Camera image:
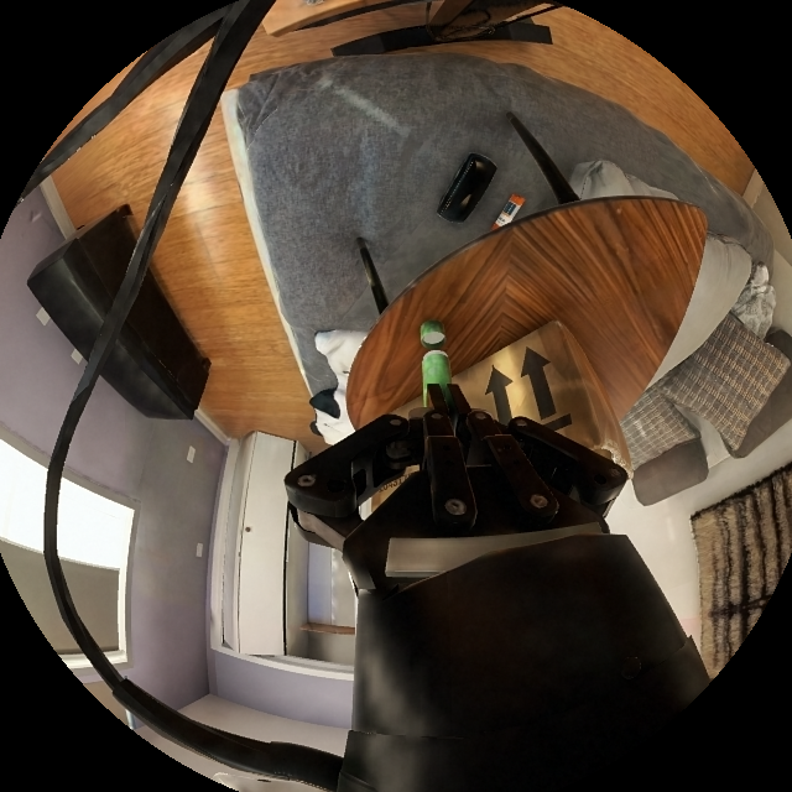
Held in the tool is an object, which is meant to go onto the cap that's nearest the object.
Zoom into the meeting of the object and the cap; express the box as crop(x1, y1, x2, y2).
crop(370, 290, 500, 420)
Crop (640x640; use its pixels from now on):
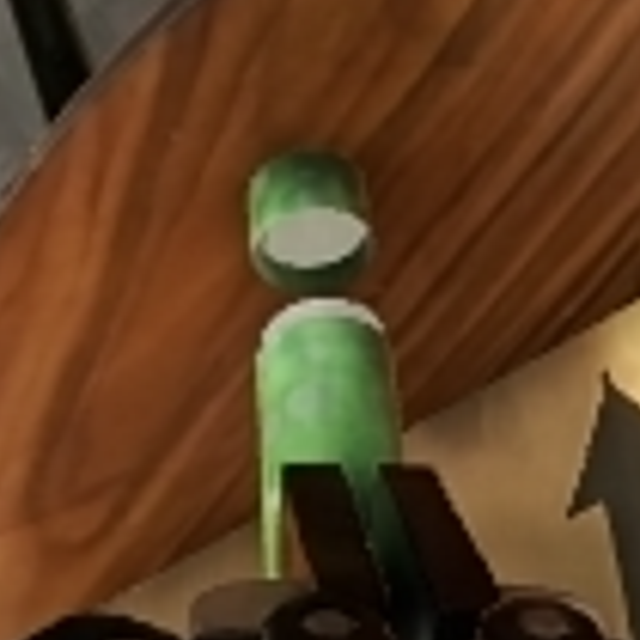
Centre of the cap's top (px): [311, 229]
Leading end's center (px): [322, 332]
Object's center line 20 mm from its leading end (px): [333, 454]
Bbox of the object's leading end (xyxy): [262, 293, 381, 369]
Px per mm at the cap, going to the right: 6.6
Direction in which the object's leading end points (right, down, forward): [0.00, -0.85, 0.53]
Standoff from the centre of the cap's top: 26.5 mm
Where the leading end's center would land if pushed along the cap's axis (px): [305, 194]
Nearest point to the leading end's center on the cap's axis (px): [327, 366]
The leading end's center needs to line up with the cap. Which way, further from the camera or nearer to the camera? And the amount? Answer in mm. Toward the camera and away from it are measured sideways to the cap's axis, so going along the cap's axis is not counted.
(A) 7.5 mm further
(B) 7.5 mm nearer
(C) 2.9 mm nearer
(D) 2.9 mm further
A
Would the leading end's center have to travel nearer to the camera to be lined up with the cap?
No
